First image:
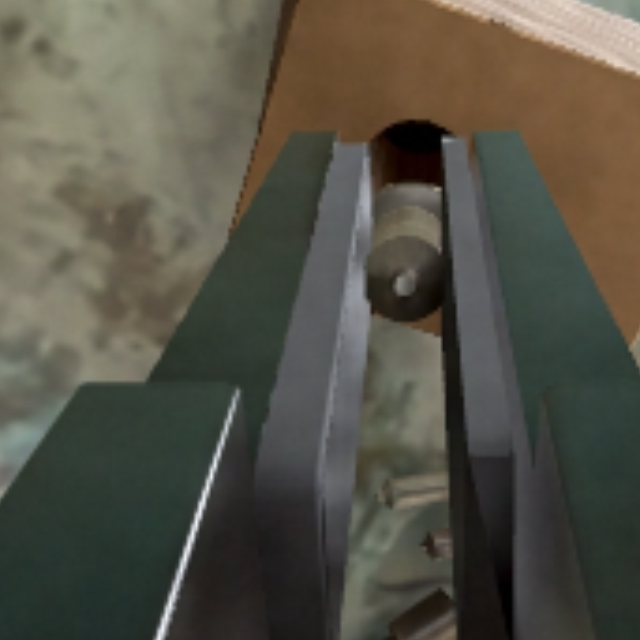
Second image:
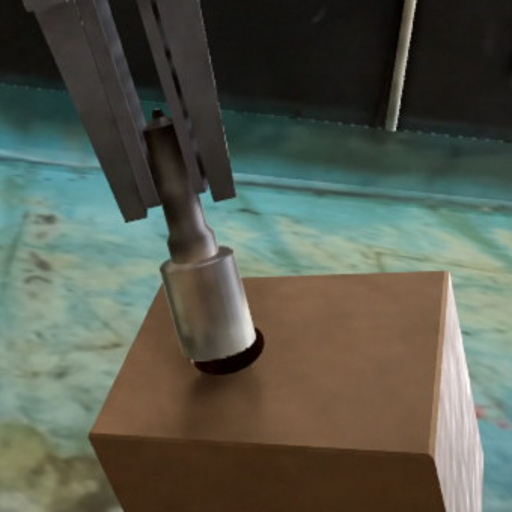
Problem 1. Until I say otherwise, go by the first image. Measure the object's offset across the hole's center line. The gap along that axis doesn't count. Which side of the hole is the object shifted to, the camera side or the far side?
The far side, 6.1 mm.
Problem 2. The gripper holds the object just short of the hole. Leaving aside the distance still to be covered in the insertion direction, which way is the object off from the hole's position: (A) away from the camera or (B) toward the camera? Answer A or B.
A
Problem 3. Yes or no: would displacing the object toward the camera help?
Yes
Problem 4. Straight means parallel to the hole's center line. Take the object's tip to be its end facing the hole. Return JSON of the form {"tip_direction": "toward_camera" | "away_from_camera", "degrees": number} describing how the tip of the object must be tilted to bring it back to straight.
{"tip_direction": "toward_camera", "degrees": 21}
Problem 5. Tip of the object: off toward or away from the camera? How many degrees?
Away, 21°
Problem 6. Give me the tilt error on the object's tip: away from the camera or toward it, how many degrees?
Away from the camera, 21°
